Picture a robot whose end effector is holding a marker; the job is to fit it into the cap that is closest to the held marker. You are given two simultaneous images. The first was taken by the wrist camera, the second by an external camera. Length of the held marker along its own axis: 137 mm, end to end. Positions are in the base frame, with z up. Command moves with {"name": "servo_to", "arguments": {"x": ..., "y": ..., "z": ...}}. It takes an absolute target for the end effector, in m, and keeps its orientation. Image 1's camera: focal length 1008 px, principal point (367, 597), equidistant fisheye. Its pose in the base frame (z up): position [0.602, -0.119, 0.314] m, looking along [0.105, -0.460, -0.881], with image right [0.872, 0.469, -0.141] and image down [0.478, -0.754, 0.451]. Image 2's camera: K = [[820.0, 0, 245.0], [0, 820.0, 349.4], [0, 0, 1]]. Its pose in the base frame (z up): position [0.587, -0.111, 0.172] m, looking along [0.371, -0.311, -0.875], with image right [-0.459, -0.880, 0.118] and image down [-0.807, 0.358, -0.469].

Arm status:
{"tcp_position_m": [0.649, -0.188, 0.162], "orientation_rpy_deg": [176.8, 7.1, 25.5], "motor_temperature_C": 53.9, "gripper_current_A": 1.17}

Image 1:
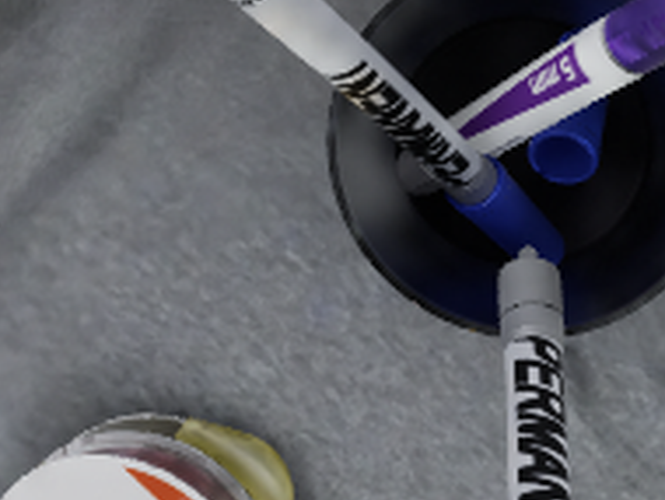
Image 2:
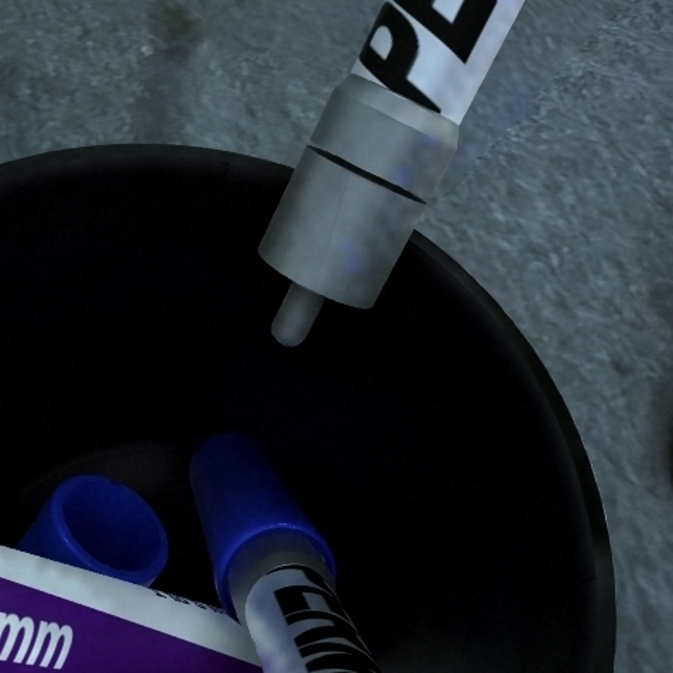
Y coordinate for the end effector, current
-0.188
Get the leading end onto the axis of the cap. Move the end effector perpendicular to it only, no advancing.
{"name": "servo_to", "arguments": {"x": 0.653, "y": -0.190, "z": 0.159}}
